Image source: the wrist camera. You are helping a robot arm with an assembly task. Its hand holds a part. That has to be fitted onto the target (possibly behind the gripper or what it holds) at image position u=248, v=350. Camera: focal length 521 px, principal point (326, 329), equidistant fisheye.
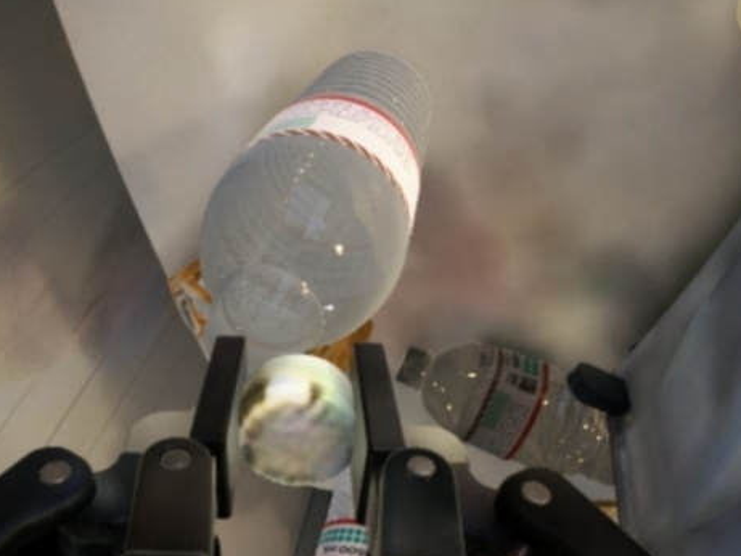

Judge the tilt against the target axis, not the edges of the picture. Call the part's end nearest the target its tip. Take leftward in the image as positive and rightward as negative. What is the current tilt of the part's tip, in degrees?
7°

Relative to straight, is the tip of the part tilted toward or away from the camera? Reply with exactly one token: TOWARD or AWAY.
AWAY

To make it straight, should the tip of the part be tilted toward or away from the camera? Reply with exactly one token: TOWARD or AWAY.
TOWARD

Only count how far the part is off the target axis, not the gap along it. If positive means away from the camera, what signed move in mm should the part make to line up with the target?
-2.6 mm

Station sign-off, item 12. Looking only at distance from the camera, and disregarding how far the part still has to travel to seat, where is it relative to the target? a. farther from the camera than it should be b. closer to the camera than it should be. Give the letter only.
a

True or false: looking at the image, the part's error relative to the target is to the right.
True

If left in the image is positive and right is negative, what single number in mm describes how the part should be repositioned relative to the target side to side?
+15.7 mm

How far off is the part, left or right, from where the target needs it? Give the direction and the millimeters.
15.7 mm right
